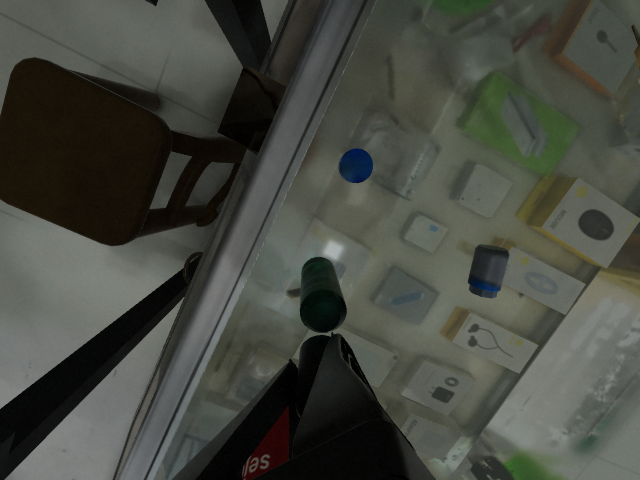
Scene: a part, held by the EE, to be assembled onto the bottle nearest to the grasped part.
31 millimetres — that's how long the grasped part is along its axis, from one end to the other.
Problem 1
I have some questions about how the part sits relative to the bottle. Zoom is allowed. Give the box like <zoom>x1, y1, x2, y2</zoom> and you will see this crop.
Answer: <zoom>260, 280, 390, 410</zoom>
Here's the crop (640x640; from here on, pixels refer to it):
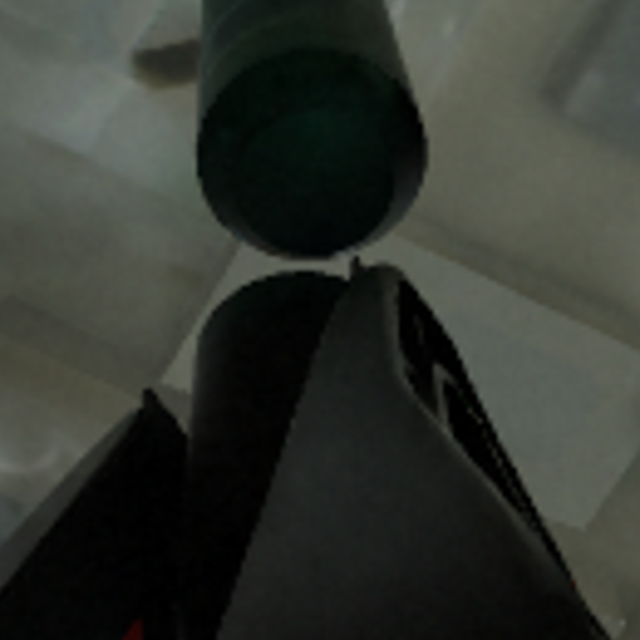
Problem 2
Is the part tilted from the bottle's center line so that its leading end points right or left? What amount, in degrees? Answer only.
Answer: right, 2°
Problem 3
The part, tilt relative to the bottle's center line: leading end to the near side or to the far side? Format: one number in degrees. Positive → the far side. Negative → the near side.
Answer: -2
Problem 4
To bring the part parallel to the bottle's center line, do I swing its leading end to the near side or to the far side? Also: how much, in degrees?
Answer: far side, 2°
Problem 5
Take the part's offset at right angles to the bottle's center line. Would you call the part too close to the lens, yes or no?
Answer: No
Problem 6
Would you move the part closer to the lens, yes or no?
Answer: Yes
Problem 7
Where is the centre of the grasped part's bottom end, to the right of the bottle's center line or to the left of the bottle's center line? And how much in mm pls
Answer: left, 3.7 mm
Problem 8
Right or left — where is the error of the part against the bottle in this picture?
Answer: Left
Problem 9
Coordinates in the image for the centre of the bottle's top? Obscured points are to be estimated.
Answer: [315, 184]
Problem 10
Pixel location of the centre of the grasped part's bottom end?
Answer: [300, 363]
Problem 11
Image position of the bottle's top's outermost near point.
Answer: [307, 104]
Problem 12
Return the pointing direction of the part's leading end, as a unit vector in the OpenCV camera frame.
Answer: [-0.02, -0.27, 0.96]
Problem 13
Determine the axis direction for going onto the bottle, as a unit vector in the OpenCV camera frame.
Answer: [-0.05, -0.22, 0.97]
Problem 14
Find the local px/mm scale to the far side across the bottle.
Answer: 7.7
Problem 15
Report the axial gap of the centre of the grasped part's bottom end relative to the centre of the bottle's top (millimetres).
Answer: 28.1 mm
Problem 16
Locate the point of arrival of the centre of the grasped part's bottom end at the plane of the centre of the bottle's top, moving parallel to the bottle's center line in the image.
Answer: [287, 216]
